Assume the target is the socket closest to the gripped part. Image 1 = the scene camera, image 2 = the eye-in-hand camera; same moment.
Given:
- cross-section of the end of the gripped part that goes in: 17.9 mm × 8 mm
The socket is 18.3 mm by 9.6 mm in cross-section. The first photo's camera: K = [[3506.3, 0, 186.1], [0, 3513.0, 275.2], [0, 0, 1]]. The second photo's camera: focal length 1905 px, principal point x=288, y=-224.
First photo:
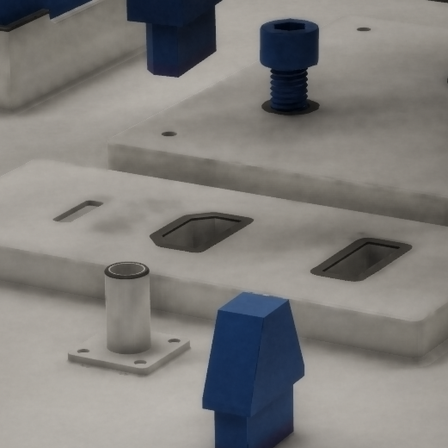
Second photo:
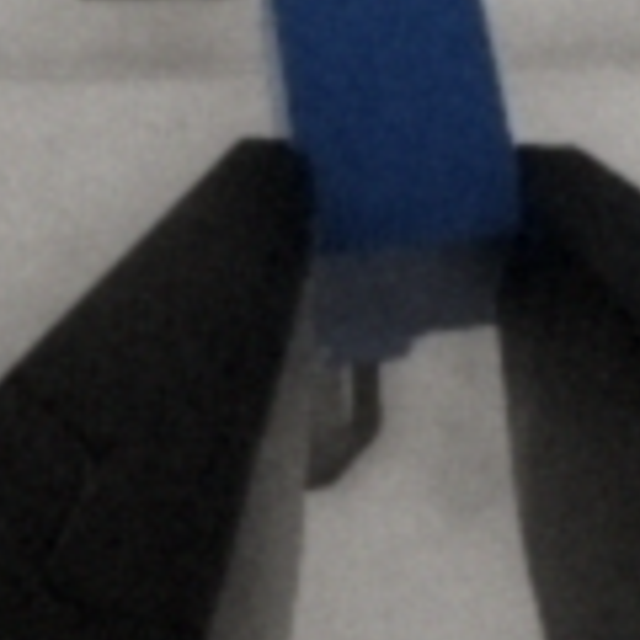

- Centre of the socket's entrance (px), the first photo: x=197, y=230
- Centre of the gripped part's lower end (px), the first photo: x=179, y=62
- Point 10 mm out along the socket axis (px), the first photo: x=196, y=182
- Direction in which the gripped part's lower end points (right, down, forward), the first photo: [0.02, 0.93, 0.37]
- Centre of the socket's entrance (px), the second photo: x=291, y=345
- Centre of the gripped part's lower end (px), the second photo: x=366, y=230
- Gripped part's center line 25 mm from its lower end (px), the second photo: x=387, y=79
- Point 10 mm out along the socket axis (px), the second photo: x=294, y=311
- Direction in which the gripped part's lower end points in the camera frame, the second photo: [-0.01, 0.54, 0.84]
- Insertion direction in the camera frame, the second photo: [-0.02, 0.52, 0.85]
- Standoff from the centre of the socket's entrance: 33.8 mm
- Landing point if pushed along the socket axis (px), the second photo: x=341, y=360
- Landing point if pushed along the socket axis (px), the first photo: x=183, y=225
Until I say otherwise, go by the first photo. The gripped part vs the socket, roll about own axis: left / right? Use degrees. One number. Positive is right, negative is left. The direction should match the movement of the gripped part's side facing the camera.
4
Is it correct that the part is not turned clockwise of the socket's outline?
Yes
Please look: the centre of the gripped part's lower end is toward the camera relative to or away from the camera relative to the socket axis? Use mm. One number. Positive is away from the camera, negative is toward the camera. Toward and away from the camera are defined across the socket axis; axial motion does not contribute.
3.3
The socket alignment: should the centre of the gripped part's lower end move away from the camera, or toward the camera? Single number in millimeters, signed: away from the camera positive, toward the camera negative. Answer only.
-3.3
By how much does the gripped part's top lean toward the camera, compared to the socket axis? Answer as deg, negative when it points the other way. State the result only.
1
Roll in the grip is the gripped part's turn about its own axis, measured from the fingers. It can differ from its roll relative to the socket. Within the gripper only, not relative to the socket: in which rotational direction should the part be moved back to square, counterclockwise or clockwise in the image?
Clockwise
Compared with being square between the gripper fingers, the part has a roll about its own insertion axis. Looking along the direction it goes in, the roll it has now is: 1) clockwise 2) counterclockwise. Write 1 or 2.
2
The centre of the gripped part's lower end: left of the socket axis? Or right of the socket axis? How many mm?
Left, 2.9 mm
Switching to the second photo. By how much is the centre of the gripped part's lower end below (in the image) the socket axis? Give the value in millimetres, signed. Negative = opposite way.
1.2
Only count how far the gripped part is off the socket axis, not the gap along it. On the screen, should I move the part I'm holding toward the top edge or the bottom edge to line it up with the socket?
top
